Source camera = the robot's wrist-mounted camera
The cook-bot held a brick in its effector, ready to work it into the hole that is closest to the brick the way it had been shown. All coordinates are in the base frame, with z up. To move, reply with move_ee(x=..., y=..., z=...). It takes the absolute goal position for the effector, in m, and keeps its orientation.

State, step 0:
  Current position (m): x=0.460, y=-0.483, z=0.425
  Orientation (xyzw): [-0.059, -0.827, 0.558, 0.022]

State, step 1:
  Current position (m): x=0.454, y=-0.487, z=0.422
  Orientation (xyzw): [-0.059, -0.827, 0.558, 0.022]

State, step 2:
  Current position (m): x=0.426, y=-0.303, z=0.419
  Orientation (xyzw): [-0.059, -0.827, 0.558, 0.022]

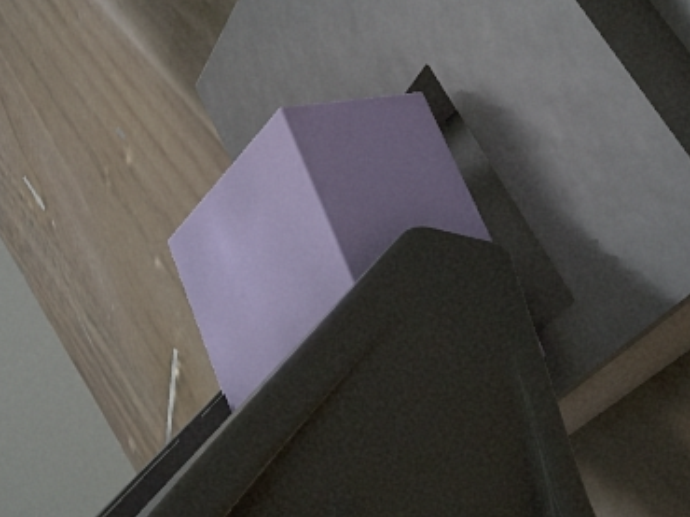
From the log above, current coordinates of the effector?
x=0.426, y=-0.303, z=0.419
